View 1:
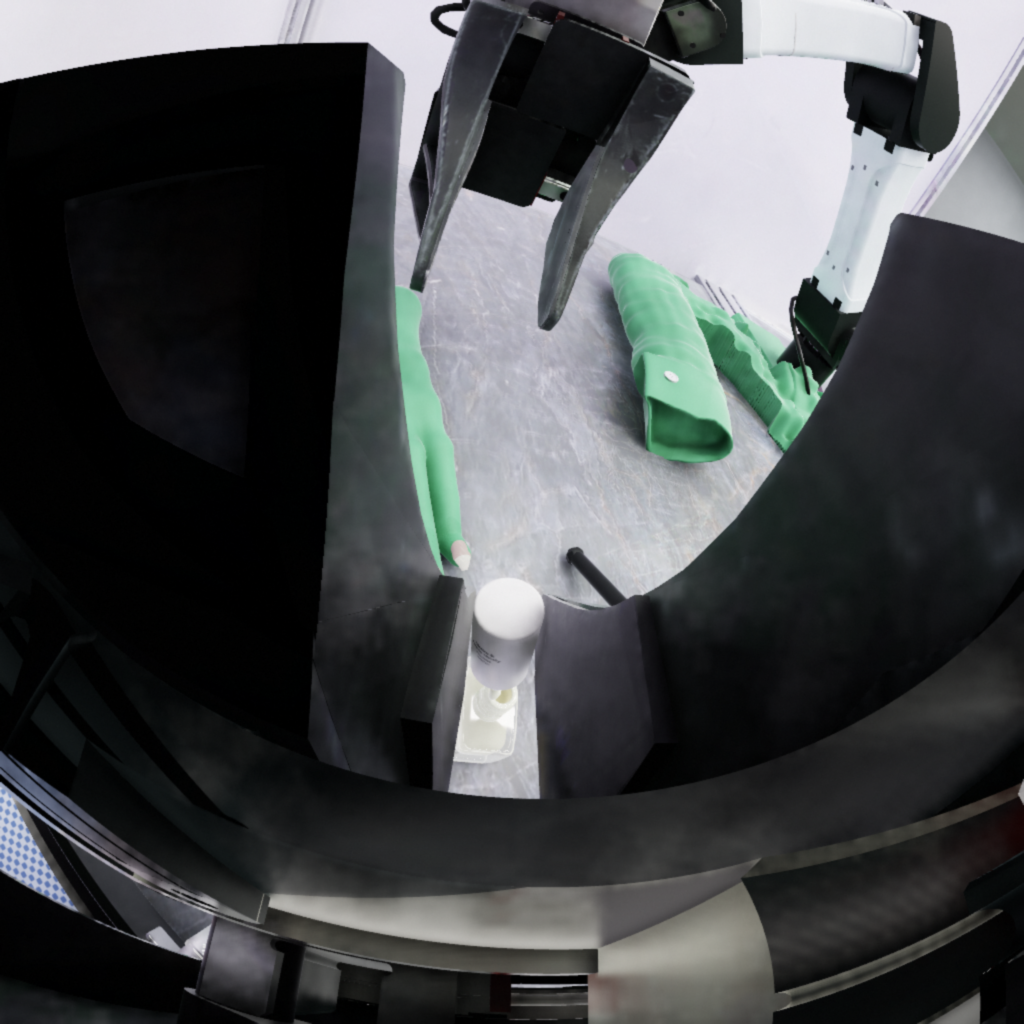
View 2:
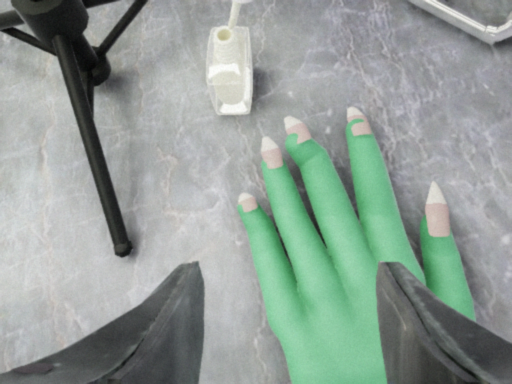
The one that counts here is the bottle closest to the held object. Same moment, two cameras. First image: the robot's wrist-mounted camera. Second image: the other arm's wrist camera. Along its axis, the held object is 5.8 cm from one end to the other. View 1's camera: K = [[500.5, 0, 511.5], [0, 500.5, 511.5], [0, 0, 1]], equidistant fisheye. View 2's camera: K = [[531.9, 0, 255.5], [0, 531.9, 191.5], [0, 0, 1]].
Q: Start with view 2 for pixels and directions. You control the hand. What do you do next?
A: Swing the held object's back end 15.6° to the left and 5.0° away from the viewer, pivoting on its leading end. Move the held object 3.9 mm to the left and 1.4 mm toward the viewer. Then guide it straight in.
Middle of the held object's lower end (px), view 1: (494, 696)
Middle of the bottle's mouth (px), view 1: (502, 693)
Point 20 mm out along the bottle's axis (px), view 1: (527, 673)
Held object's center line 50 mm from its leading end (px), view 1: (506, 624)
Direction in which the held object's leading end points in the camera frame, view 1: [-0.09, 0.65, 0.76]
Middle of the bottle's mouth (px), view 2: (224, 34)
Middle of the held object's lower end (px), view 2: (231, 28)
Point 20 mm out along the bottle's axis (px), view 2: (217, 5)
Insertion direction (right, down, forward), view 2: [0.09, 0.37, 0.92]
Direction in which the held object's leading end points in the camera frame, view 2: [-0.19, 0.34, 0.92]
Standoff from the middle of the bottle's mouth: 1.7 mm
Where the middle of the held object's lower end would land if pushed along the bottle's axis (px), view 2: (231, 30)
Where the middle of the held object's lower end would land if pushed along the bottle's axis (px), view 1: (492, 698)
